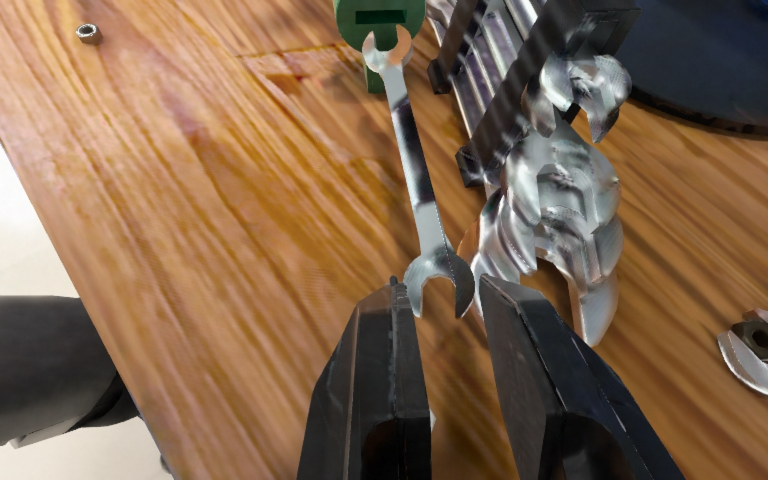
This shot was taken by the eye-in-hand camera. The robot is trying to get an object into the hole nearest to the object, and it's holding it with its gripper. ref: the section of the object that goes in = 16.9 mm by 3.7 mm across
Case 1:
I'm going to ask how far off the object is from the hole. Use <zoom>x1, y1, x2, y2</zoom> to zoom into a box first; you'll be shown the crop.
<zoom>260, 0, 520, 260</zoom>
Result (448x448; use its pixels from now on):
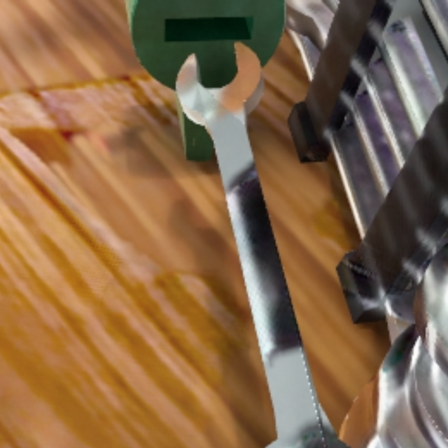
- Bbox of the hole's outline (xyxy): [164, 16, 254, 42]
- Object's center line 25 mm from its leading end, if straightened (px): (234, 144)
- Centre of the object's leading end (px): (214, 54)
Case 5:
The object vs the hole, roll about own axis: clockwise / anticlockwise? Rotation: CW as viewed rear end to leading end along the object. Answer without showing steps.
Anticlockwise
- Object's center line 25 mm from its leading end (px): (236, 154)
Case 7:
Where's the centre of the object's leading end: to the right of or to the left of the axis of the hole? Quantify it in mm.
0.1 mm left
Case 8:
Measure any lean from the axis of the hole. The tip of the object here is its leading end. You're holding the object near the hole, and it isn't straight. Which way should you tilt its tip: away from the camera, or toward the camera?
away
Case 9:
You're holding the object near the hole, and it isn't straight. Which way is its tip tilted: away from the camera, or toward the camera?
toward
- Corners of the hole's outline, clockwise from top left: (164, 18), (254, 16), (251, 39), (164, 42)
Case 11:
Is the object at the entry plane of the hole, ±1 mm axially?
No
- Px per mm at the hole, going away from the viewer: 4.5
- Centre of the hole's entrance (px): (208, 29)
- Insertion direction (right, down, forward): [-0.15, -0.89, 0.44]
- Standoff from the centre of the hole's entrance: 7.9 mm
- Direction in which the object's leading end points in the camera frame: [-0.17, -0.92, 0.35]
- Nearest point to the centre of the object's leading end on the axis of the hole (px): (214, 54)
